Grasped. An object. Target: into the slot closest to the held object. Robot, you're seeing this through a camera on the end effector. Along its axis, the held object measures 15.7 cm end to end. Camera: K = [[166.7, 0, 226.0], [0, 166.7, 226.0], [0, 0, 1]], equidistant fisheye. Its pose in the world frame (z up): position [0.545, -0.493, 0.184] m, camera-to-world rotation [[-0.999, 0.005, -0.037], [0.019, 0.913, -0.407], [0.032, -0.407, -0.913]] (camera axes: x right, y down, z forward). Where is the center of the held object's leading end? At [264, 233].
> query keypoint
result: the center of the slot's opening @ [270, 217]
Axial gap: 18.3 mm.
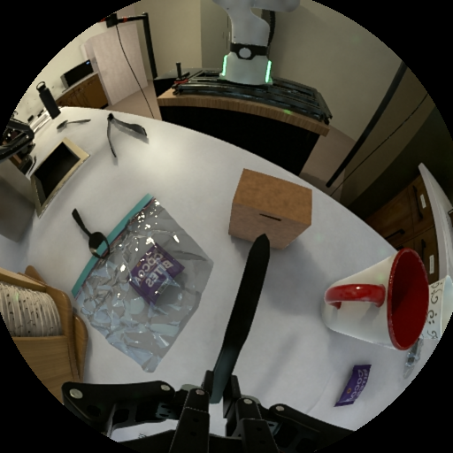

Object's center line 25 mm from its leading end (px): [256, 265]
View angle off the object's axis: 75.0°
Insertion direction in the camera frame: [0.29, -0.87, 0.40]
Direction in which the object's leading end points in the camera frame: [0.28, -0.93, 0.24]
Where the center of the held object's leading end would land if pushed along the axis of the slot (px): [268, 212]
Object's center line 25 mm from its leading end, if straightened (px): [257, 265]

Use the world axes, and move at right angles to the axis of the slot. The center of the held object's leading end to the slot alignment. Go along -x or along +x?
-x

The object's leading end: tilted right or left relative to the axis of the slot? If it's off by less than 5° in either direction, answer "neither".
neither

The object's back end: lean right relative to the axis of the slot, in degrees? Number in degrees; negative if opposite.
-1.0

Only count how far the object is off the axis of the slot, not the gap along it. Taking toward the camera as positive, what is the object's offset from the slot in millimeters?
7.0 mm

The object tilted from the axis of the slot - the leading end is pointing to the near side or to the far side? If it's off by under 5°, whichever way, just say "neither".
Near side

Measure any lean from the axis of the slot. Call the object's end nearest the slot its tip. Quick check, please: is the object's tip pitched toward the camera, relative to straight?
Yes

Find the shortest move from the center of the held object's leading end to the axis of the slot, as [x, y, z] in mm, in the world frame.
[-3.0, 1.0, -6.5]

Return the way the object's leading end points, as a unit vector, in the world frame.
[-0.29, -0.94, 0.17]

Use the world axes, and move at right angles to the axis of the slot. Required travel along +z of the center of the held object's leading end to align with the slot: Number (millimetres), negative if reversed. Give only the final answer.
-6.5
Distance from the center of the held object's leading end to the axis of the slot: 7.2 mm
